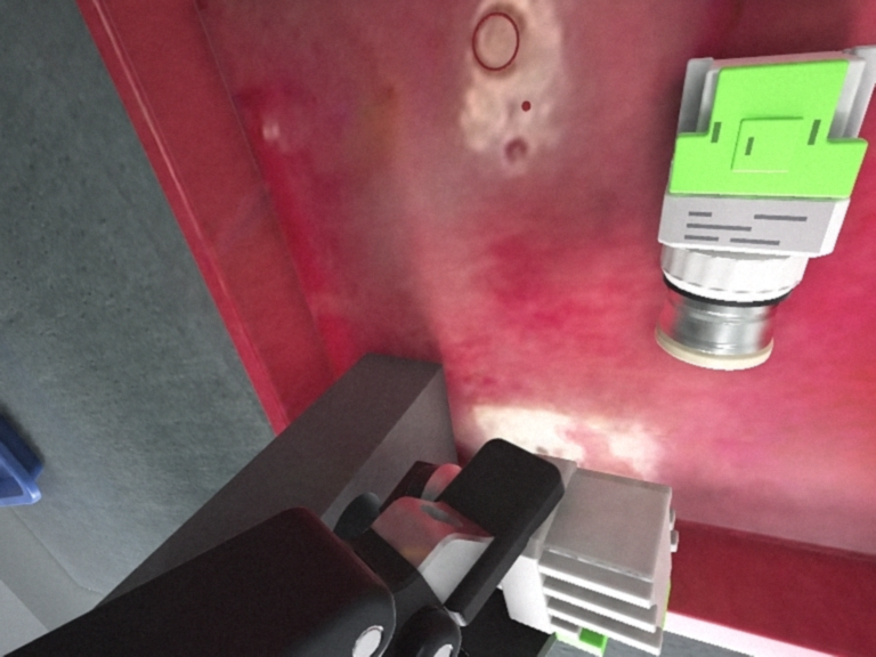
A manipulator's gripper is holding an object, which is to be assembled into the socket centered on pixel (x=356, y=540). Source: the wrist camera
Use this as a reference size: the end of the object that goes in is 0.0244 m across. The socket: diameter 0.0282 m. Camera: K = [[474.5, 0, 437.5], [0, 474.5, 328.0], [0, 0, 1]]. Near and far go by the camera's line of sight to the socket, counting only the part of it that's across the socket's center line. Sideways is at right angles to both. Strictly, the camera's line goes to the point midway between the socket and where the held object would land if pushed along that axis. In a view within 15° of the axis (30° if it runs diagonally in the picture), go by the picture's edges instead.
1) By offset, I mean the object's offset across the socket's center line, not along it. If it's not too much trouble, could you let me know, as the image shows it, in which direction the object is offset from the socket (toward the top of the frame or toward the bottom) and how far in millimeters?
Toward the top of the frame, 16 mm
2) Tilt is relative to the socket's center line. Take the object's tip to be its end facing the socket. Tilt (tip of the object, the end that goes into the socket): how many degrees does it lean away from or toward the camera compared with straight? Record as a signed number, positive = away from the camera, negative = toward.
7.2°
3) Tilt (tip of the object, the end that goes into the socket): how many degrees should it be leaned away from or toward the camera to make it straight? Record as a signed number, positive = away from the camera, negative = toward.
-7.2°
